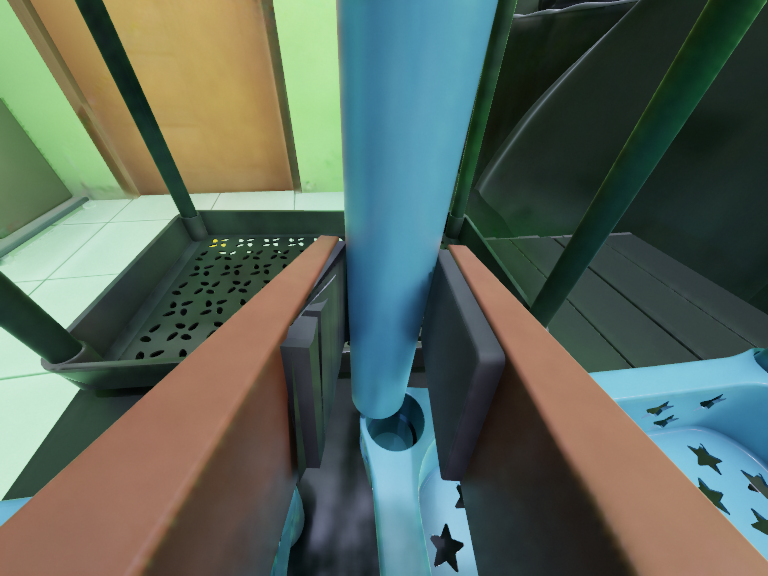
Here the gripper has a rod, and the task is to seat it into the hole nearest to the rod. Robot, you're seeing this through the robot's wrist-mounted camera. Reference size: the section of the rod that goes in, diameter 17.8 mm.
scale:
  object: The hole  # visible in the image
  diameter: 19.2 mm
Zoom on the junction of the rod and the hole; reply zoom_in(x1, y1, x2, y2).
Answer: zoom_in(250, 280, 490, 520)
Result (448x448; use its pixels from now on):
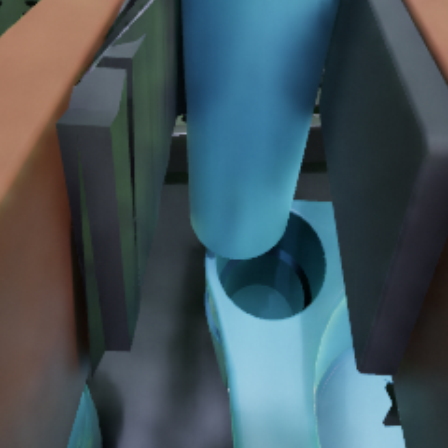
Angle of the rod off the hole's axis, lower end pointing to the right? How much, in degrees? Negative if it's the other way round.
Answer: 0
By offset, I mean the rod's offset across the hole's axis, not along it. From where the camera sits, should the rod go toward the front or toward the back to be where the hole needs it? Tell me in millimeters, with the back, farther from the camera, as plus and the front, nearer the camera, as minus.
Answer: -5.3 mm
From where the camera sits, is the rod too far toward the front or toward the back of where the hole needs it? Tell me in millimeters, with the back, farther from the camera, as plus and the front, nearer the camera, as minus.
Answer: +5.3 mm
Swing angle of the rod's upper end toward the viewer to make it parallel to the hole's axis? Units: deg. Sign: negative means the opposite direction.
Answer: 5
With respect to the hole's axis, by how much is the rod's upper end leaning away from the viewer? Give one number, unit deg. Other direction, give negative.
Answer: 5
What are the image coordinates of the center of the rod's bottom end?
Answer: [238, 214]
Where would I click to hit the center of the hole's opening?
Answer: [270, 257]
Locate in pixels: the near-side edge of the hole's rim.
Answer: [264, 318]
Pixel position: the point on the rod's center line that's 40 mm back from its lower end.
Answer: [254, 48]
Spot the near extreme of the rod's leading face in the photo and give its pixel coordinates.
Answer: [230, 262]
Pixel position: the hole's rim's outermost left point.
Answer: [216, 248]
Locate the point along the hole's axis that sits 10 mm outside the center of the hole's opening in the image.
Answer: [275, 232]
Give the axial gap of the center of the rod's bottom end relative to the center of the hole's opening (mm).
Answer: 3.3 mm
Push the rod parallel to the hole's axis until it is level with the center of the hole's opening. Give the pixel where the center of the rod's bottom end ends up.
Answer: [238, 223]
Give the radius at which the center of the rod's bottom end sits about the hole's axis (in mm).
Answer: 8.5 mm
